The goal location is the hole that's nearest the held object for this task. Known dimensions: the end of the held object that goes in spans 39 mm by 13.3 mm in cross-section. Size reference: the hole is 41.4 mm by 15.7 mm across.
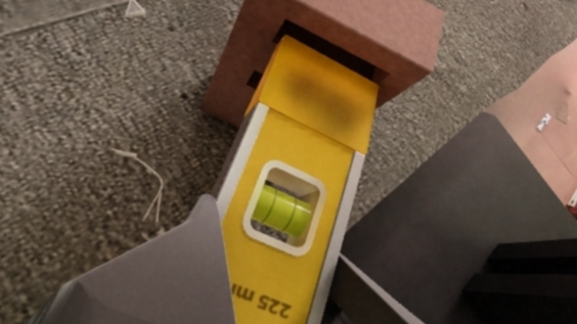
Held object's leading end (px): [328, 64]
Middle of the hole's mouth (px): [330, 57]
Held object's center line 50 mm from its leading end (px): [283, 192]
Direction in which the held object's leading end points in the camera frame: [0.31, -0.83, 0.46]
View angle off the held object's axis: 55.9°
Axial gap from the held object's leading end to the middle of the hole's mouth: 1 mm
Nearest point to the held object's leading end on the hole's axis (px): [328, 60]
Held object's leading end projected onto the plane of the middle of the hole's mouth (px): [329, 61]
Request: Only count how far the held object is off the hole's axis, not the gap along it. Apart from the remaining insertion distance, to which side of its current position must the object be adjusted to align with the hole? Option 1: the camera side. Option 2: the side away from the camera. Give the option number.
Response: 1
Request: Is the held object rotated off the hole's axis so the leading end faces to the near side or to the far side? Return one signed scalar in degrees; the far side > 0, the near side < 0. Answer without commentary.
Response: 0.1
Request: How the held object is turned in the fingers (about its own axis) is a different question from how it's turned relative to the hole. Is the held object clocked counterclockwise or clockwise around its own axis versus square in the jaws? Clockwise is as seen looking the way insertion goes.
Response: Counterclockwise
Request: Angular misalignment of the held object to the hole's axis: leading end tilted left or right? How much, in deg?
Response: 0.0°
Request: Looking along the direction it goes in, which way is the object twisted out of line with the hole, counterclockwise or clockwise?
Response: It's twisted 2.4° clockwise out of line.
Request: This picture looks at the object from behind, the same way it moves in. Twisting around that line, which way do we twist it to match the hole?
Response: Counterclockwise.
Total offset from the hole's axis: 3 mm
